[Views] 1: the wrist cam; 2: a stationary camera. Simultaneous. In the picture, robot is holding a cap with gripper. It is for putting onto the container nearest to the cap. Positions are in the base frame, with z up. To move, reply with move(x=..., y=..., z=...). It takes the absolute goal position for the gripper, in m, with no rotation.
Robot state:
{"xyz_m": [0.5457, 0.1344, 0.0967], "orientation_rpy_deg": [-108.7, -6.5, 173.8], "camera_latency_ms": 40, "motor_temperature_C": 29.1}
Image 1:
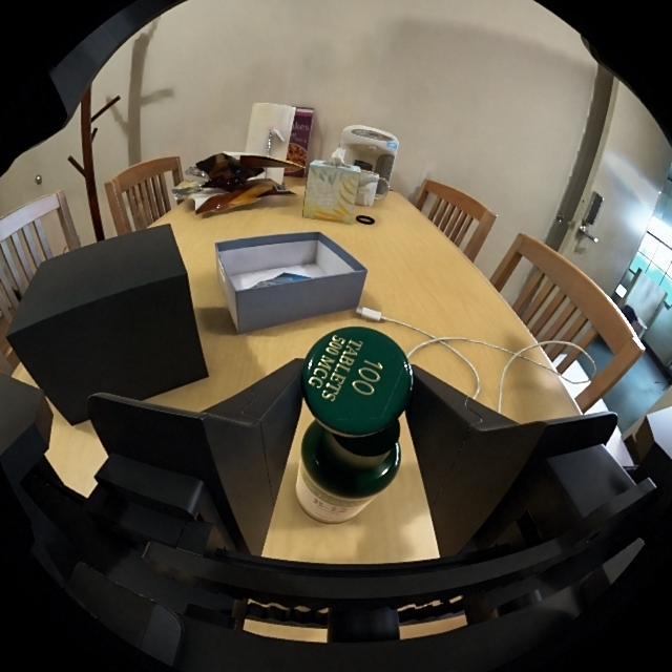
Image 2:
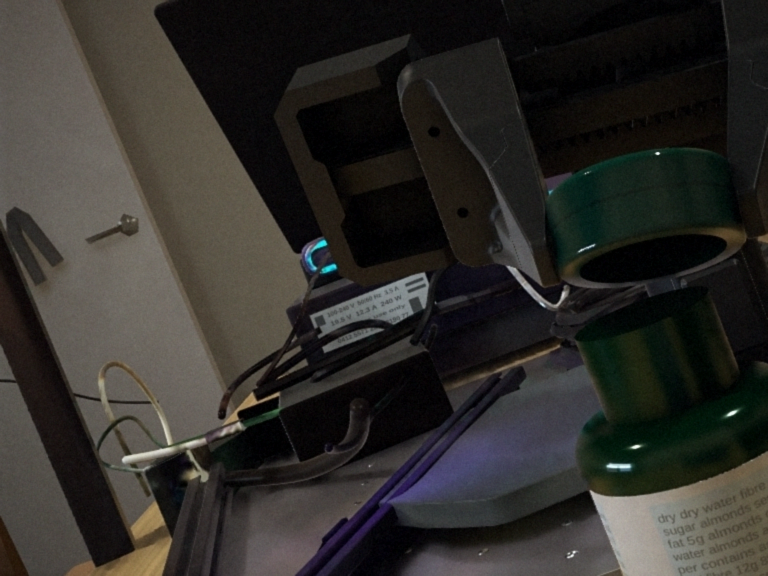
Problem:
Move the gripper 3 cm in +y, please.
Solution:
move(x=0.5457, y=0.1644, z=0.0967)
